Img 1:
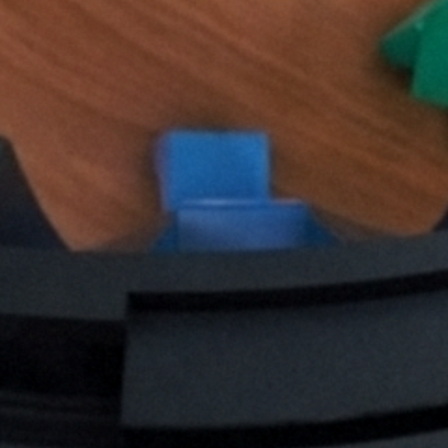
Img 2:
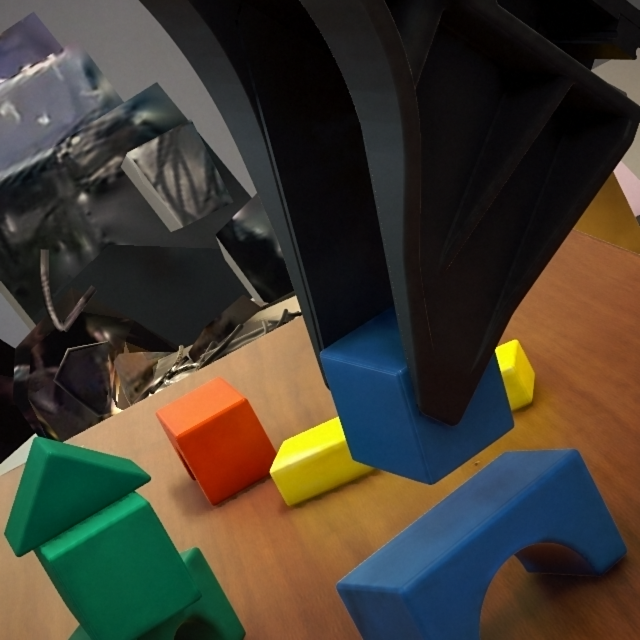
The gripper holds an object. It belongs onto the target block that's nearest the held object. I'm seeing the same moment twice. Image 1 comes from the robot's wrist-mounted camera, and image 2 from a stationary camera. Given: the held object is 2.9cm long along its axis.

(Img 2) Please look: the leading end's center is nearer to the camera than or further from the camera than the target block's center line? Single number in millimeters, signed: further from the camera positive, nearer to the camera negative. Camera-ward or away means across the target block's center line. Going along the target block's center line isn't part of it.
2.7
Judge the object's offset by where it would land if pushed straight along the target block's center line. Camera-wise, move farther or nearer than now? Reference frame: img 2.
Nearer
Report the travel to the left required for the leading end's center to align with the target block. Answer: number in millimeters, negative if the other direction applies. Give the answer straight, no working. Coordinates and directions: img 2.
2.9
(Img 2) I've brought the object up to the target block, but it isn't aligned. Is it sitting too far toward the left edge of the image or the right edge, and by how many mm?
The right edge, 2.9 mm
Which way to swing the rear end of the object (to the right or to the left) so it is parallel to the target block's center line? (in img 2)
left
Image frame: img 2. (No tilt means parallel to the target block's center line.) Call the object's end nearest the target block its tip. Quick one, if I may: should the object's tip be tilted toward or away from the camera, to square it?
Toward
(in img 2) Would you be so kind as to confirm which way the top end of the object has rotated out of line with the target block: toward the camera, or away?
Toward
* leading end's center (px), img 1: (241, 253)
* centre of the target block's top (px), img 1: (221, 236)
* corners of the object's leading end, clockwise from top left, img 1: (183, 199), (297, 198), (299, 304), (183, 306)
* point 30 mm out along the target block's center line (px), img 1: (253, 241)
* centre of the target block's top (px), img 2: (456, 514)
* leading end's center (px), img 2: (433, 444)
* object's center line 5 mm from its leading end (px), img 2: (428, 426)
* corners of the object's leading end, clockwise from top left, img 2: (350, 461), (434, 404), (518, 426), (432, 488)
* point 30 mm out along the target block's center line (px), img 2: (398, 404)
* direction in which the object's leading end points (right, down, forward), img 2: [0.27, 0.88, 0.39]
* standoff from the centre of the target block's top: 16.8 mm
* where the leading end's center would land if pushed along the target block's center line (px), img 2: (465, 505)
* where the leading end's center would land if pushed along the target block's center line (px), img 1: (224, 249)
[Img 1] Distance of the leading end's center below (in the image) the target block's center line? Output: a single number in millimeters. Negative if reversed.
3.8
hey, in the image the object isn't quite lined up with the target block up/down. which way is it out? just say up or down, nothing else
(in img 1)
down
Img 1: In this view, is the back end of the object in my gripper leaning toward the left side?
Yes
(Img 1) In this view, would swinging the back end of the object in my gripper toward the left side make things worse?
Yes
